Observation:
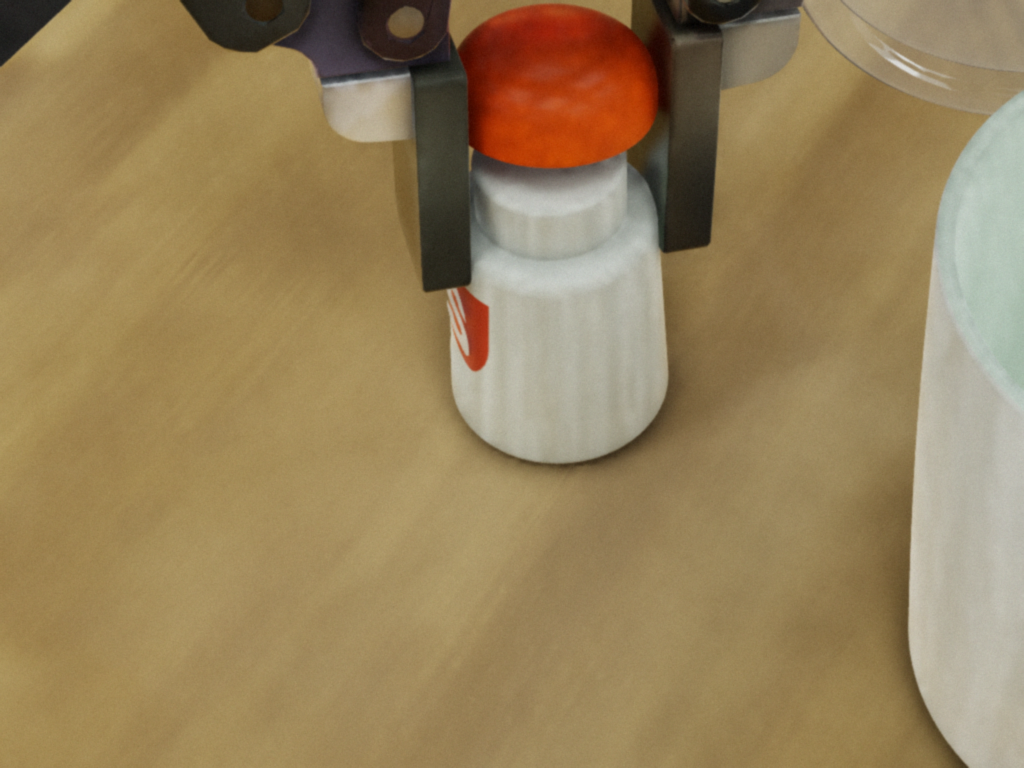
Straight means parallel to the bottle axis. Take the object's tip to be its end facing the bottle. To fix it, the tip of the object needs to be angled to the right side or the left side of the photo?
It needs to be angled to the right side.

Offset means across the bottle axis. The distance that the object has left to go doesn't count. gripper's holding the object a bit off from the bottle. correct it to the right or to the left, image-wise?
to the left

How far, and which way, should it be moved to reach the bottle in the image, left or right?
0.8 mm left

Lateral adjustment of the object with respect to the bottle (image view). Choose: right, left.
Left

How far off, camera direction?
4.8 mm too far from the camera.

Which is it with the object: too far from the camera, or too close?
Too far from the camera, 4.8 mm.

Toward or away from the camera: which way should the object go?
Toward the camera

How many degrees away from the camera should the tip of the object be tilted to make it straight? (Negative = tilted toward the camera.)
9°

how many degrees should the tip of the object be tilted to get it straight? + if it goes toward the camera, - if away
-9°

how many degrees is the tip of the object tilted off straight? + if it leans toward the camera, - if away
+9°
